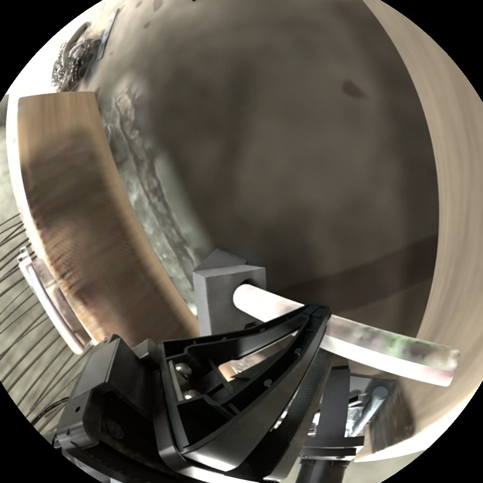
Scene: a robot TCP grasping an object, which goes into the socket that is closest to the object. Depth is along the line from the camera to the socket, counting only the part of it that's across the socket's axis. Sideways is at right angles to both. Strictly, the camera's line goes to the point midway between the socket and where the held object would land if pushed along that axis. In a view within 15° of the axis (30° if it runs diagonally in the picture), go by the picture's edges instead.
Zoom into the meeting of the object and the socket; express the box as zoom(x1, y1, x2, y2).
zoom(190, 240, 310, 360)
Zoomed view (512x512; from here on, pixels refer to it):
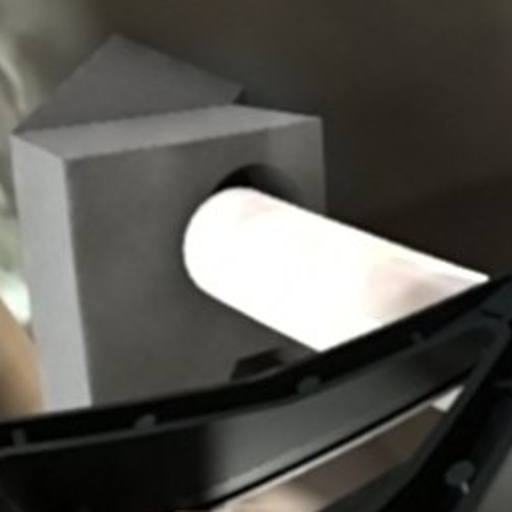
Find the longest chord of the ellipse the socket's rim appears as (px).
121 px
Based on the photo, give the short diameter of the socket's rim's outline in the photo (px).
101 px
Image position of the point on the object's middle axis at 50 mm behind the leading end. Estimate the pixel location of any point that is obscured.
(372, 304)
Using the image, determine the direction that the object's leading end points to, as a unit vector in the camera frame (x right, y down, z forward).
[-0.41, 0.06, 0.91]
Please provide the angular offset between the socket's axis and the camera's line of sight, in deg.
34°
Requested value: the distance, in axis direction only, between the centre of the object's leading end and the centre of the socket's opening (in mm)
3.0 mm
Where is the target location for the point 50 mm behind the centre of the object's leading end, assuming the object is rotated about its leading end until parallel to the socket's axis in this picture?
(393, 309)
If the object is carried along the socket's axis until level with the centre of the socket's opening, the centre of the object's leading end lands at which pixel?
(228, 240)
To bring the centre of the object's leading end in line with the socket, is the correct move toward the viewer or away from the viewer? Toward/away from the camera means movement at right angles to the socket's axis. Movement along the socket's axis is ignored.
Away
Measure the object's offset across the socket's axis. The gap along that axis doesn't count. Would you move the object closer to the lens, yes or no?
No
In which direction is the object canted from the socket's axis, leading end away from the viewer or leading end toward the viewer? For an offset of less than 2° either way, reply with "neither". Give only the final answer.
Away
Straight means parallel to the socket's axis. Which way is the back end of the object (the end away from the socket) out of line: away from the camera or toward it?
Toward it
